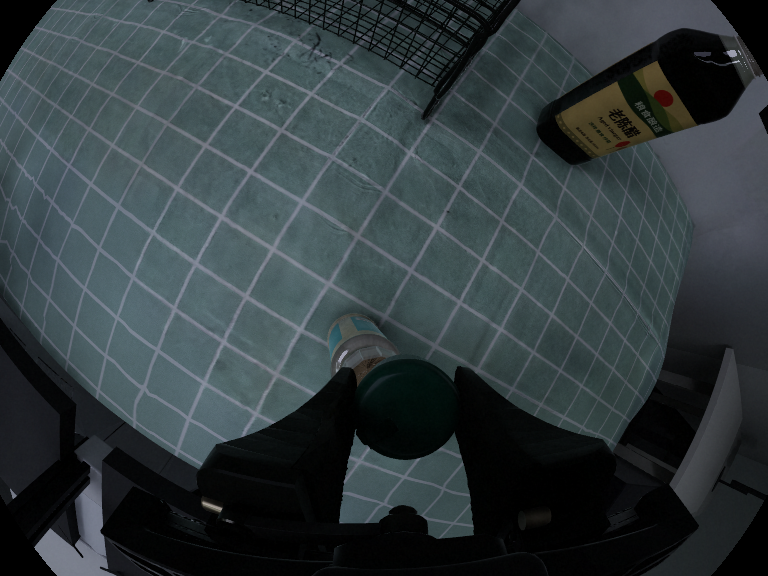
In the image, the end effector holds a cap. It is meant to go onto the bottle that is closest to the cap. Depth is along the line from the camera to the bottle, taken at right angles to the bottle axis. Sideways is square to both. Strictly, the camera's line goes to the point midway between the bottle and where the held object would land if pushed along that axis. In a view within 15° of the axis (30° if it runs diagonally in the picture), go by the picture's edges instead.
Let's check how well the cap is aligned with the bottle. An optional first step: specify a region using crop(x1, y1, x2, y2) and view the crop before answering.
crop(280, 300, 490, 510)
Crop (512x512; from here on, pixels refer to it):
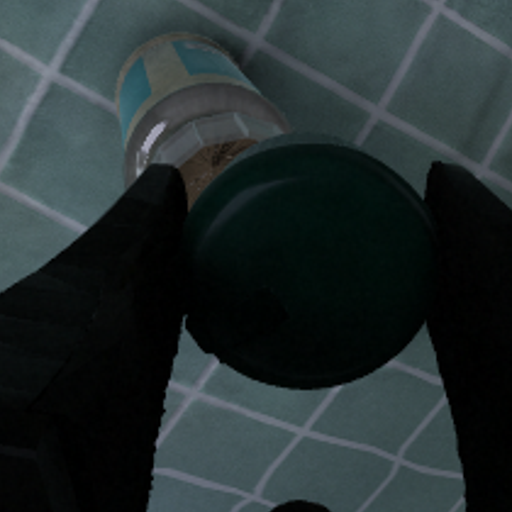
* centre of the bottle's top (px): [238, 217]
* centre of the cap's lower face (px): [304, 229]
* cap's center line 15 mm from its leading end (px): [304, 261]
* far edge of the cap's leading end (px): [347, 310]
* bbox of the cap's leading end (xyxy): [203, 131, 404, 319]
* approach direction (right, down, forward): [-0.20, -0.06, 0.98]
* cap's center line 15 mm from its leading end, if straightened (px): [331, 268]
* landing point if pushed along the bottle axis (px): [292, 211]

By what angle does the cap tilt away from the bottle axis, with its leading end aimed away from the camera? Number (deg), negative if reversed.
12

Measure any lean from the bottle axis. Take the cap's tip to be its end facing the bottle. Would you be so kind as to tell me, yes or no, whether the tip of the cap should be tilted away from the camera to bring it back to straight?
No

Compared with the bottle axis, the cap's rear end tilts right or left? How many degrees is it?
left, 11 degrees

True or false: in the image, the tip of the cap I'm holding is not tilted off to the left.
True
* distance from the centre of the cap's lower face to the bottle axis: 9.4 mm
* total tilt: 16 degrees
